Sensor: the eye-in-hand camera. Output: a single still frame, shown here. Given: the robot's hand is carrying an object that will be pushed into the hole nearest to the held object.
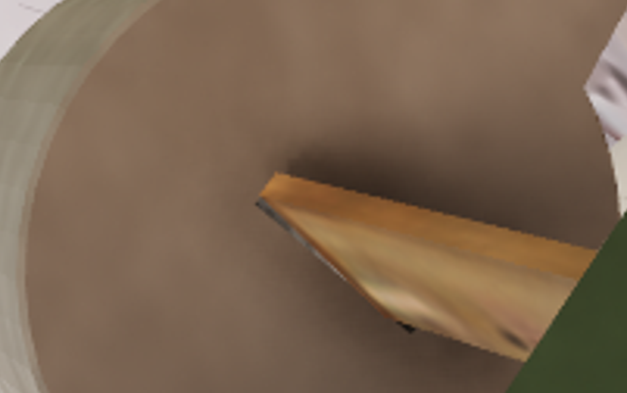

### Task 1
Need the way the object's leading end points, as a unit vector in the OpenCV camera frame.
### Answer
[-0.72, -0.12, 0.69]
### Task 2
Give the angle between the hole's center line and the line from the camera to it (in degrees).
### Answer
23 degrees
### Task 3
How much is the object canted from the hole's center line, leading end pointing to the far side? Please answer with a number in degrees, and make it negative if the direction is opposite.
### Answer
-19
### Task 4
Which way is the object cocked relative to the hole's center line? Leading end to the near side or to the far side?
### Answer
near side
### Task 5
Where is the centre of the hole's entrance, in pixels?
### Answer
(345, 256)
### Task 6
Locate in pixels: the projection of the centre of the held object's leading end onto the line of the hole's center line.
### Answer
(364, 261)
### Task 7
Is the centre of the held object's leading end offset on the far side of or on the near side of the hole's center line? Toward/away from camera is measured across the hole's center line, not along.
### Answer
near side
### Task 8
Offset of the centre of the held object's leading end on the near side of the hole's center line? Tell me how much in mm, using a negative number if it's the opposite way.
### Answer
4
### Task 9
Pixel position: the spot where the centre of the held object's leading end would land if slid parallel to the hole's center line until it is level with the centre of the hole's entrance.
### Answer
(310, 240)
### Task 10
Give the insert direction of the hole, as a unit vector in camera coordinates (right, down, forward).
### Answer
[-0.47, -0.02, 0.88]
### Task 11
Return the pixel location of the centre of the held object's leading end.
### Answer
(328, 245)
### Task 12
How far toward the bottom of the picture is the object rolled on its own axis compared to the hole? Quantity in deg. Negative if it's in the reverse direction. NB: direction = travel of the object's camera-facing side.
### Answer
-1
